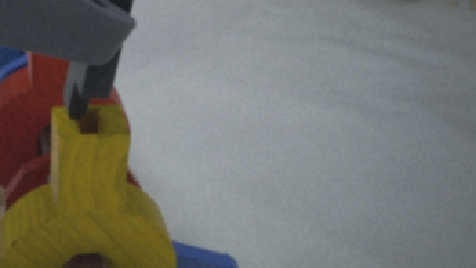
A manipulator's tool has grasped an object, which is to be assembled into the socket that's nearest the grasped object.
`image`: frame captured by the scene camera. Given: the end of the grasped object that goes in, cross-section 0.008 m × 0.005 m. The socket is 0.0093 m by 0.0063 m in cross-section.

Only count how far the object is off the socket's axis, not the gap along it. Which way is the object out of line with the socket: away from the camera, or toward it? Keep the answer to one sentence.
It is out of line away from the camera.
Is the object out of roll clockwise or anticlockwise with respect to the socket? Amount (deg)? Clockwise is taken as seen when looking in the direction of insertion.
Anticlockwise, 1.1°
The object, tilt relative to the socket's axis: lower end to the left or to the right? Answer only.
Left
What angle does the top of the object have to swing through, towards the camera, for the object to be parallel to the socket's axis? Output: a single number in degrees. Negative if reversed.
0.8
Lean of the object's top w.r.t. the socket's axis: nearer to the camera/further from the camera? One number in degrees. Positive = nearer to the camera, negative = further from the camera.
-0.8
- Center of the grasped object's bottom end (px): (73, 113)
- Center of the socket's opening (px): (90, 120)
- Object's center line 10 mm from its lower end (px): (79, 80)
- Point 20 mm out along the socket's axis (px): (94, 53)
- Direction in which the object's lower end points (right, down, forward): [-0.15, 0.82, 0.55]
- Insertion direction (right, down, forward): [-0.01, 0.83, 0.56]
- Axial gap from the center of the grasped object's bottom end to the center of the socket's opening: 1.2 mm
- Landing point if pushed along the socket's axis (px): (72, 117)
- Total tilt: 8.1°
